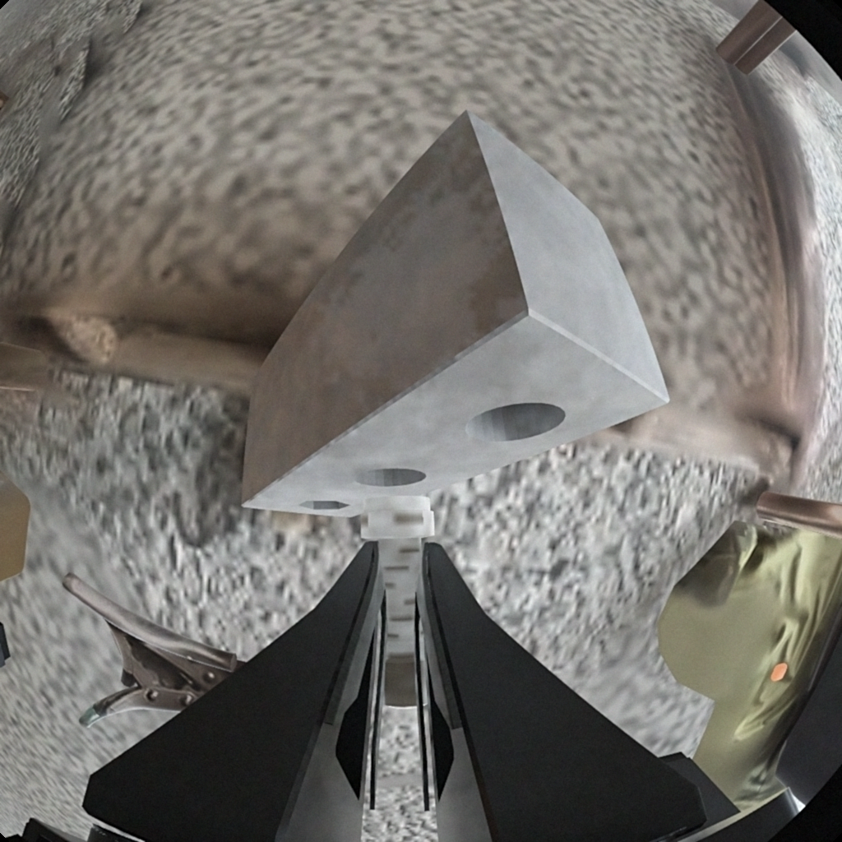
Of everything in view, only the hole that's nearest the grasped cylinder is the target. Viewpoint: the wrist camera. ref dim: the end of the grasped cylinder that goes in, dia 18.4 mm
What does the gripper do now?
Swing the grasped cylinder's rear end 4 degrees toward the viewer, pivoting on its leading end. Shift the grasped cylinder 1.5 mm to the left and 6.7 mm away from the viewer. Then slide it straight in.
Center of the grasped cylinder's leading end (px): (396,498)
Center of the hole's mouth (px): (389,478)
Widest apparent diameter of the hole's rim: 73 px
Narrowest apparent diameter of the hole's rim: 18 px
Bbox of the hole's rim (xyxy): [353, 468, 426, 486]
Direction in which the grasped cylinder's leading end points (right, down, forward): [-0.05, -0.95, 0.31]
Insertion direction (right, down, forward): [-0.06, -0.92, 0.38]
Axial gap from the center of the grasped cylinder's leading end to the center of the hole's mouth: 7.1 mm
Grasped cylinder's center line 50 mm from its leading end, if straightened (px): (407,691)
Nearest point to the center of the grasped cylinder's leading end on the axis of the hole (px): (390,503)
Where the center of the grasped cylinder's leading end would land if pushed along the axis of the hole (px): (395,471)
